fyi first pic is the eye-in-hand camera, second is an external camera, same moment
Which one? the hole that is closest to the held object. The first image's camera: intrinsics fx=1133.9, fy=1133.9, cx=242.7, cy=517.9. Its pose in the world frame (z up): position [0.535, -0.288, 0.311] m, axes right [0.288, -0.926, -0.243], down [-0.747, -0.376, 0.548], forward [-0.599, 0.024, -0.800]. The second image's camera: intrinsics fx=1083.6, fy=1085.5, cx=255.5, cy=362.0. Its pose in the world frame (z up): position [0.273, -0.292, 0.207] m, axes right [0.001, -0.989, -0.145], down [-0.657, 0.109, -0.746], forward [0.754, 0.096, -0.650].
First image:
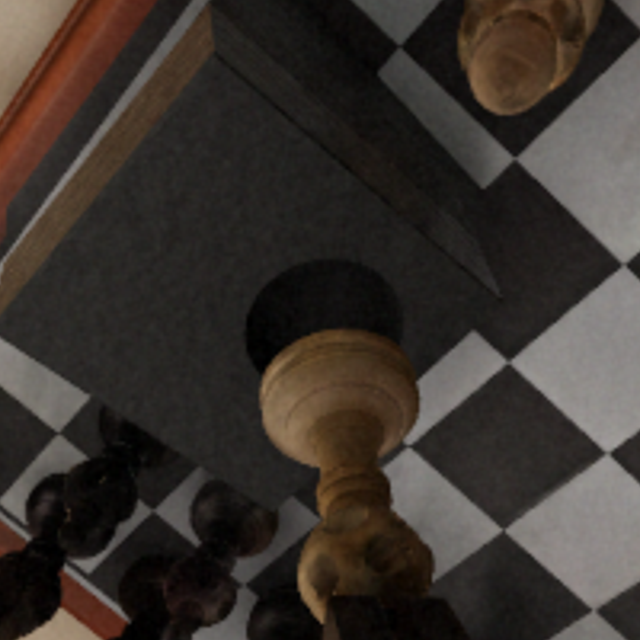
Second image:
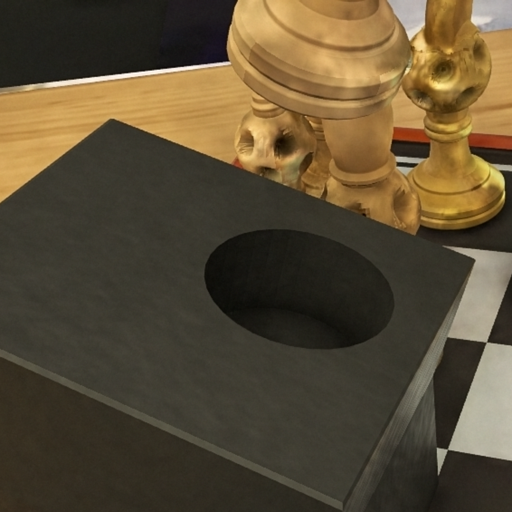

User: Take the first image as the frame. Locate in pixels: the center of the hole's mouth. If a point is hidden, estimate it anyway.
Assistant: (324, 331)
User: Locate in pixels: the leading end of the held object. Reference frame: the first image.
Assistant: (337, 386)
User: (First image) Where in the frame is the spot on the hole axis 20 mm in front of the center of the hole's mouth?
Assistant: (335, 383)
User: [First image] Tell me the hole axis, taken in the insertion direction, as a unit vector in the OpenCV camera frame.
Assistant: [-0.06, -0.64, 0.77]
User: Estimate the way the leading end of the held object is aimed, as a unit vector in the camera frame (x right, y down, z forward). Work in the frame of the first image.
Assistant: [-0.04, -0.75, 0.66]
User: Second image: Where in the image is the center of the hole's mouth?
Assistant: (300, 285)
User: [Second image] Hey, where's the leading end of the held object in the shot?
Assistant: (312, 66)
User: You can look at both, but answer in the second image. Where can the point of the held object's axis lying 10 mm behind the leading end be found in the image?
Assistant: (328, 11)
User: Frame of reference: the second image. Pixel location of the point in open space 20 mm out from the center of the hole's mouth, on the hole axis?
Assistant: (323, 188)
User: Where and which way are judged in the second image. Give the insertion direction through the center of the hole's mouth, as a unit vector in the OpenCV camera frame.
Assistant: [-0.17, 0.74, 0.65]
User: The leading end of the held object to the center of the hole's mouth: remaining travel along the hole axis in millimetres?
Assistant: 36.5 mm
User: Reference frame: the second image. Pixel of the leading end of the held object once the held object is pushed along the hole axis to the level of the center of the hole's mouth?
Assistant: (272, 251)
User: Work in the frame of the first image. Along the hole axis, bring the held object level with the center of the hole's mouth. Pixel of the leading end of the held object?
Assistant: (316, 289)
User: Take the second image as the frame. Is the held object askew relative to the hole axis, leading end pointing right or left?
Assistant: Left
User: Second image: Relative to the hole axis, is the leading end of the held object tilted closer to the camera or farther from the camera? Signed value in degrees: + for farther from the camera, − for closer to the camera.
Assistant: +8.4
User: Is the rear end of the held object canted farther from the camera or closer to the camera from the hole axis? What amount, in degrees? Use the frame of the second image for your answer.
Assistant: Closer, 8.4°
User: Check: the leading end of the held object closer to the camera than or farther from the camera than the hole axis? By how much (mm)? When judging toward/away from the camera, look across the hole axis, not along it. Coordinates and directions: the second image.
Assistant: Farther, 8.2 mm
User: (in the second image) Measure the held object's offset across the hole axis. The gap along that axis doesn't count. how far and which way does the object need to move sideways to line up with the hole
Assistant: 6.2 mm right
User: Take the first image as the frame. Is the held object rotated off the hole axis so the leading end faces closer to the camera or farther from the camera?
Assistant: Closer
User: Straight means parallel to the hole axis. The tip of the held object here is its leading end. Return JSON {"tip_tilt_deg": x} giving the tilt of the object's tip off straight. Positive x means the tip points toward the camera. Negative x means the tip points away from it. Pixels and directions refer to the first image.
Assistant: {"tip_tilt_deg": 8.7}
